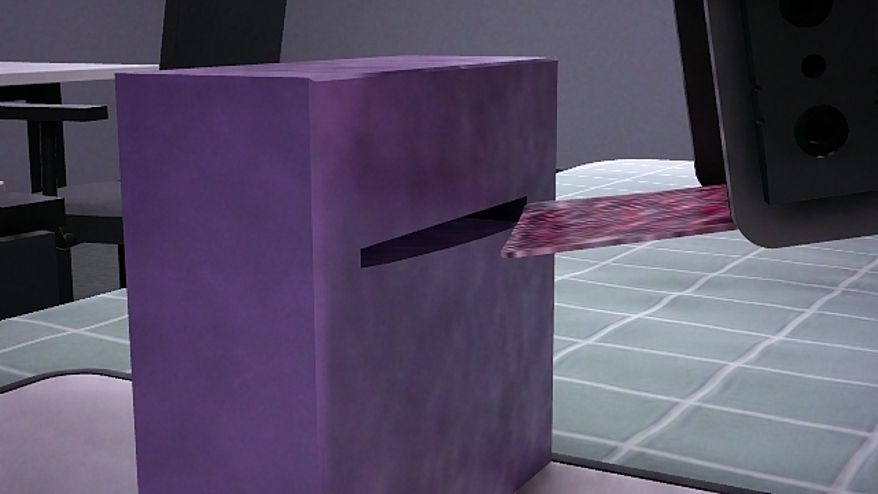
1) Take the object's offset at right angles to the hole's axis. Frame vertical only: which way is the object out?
Toward the top

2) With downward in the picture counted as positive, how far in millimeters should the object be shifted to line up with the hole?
+1.5 mm

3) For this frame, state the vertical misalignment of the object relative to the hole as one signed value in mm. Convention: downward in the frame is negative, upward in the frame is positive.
+1.5 mm

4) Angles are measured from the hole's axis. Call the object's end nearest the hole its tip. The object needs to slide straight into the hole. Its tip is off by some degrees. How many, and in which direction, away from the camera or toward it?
19 degrees, toward the camera.

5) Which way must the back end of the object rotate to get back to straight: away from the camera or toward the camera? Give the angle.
Toward the camera, 19°

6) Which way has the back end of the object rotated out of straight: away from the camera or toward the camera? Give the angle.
Away from the camera, 19°

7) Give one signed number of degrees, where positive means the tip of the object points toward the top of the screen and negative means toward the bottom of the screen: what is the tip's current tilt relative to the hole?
-12

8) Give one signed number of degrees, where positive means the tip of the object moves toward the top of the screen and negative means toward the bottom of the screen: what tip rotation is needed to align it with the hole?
12

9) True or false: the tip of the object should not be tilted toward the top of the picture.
False
